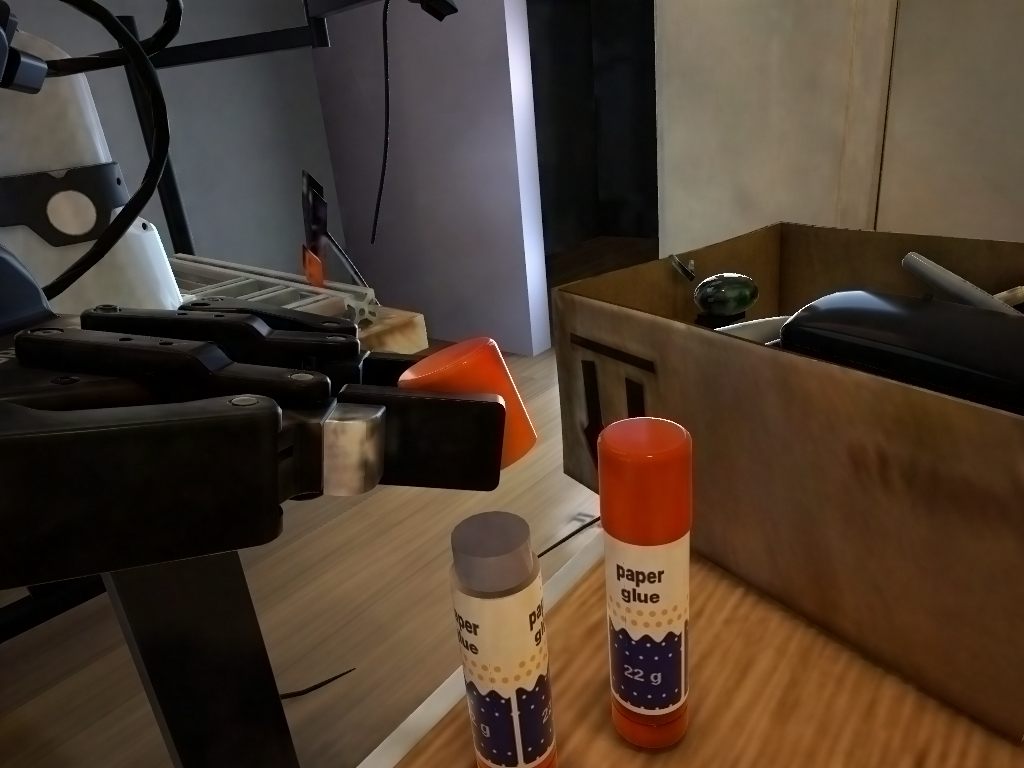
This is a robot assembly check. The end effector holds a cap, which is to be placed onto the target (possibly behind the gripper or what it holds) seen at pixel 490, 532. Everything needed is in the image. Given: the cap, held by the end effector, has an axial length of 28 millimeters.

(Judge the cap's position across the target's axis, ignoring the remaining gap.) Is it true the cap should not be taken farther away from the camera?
No
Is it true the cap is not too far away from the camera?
Yes
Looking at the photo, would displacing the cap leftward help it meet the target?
Yes
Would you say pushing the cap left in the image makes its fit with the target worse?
No
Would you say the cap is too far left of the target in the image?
No
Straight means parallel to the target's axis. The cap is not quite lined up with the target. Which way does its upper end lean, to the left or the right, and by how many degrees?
To the left, 17°
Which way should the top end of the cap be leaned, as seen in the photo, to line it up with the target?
Right
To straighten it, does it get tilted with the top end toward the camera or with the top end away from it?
Top toward
